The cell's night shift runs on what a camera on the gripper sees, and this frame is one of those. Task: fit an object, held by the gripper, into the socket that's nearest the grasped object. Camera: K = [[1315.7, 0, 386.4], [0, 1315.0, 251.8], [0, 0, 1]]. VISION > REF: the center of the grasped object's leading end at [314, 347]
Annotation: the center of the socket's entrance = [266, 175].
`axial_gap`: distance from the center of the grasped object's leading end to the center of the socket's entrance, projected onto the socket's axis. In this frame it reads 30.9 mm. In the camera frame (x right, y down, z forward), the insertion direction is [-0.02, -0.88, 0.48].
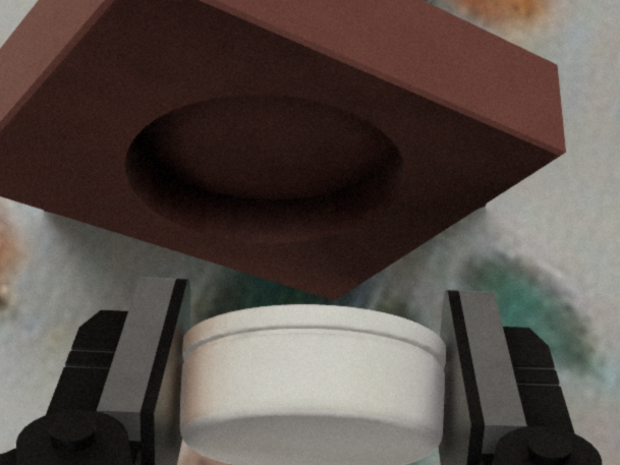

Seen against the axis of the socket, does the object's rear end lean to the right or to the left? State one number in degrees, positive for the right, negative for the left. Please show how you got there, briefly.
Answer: Leading end at [314, 347]
10 mm back along its center line: [312, 416]
If it were straight, that would be at [313, 413]
The difference has a component of 1.4 px to the left
At about 7.22 px/mm, that's 1.4 / 7.22 = 0.2 mm
Its rear end leans asin(0.2 / 10) = 1° that way, so its leading end points to the right
Answer: -1

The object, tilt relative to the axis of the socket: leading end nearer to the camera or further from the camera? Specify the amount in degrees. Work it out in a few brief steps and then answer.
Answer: Leading end at [314, 347]
10 mm back along its center line: [312, 416]
If it were straight, that would be at [313, 413]
The difference has a component of 3.1 px further from the camera
At about 2.68 px/mm, that's 3.1 / 2.68 = 1.2 mm
Its rear end leans asin(1.2 / 10) = 7° that way, so its leading end points nearer to the camera
Answer: 7° nearer

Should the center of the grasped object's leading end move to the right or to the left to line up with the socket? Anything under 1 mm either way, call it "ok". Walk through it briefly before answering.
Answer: Leading end at [314, 347], socket at [266, 175]
Gap along the axis ≈ 30.9 mm
Pushed straight in, it lands at [316, 164]
Its miss has a component of 49.8 px to the right
Scale that way ≈ 6.5 px/mm
Offset = 49.8 / 6.5 = 7.7 mm
Answer: Left

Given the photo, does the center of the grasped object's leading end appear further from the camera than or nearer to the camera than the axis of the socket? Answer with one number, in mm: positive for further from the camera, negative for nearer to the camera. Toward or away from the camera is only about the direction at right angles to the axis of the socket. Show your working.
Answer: Leading end at [314, 347], socket at [266, 175]
Gap along the axis ≈ 30.9 mm
Pushed straight in, it lands at [316, 164]
Its miss has a component of 12.8 px nearer to the camera
Scale that way ≈ 3.46 px/mm
Offset = 12.8 / 3.46 = 3.7 mm
Answer: -3.7

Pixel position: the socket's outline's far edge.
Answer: [266, 243]

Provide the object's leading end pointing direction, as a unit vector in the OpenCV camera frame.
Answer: [0.01, -0.93, 0.38]
